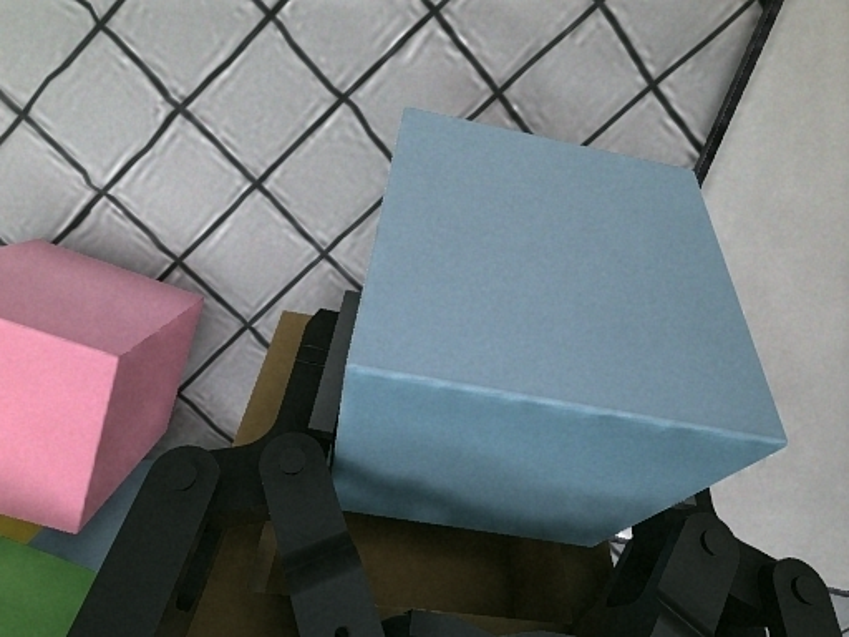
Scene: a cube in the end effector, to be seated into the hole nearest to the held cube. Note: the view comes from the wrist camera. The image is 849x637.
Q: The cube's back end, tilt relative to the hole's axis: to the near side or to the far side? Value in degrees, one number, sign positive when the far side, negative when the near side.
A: -11.9

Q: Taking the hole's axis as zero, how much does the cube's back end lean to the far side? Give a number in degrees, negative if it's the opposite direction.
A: -11.9

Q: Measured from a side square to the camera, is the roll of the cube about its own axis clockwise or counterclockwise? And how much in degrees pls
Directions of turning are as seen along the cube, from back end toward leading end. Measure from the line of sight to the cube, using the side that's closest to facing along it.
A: Counterclockwise, 22.5 degrees

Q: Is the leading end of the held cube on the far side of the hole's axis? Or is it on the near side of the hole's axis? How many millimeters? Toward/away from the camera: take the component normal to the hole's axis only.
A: Far side, 19.0 mm

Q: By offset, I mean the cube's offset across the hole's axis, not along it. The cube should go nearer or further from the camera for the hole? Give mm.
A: Nearer, 19.0 mm.

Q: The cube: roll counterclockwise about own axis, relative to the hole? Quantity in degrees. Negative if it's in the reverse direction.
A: -1.6

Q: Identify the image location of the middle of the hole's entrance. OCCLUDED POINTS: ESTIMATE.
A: (421, 465)

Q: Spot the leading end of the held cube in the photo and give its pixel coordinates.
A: (468, 408)

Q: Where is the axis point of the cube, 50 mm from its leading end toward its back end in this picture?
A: (523, 308)

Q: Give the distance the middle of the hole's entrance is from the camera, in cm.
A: 15.3 cm

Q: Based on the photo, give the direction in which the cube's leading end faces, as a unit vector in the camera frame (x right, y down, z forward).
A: [-0.18, 0.58, 0.79]

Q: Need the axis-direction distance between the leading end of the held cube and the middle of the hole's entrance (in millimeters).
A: 8.4 mm

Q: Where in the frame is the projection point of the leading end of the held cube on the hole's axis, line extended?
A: (427, 447)

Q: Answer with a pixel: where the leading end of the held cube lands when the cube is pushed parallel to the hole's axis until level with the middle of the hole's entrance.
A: (462, 425)
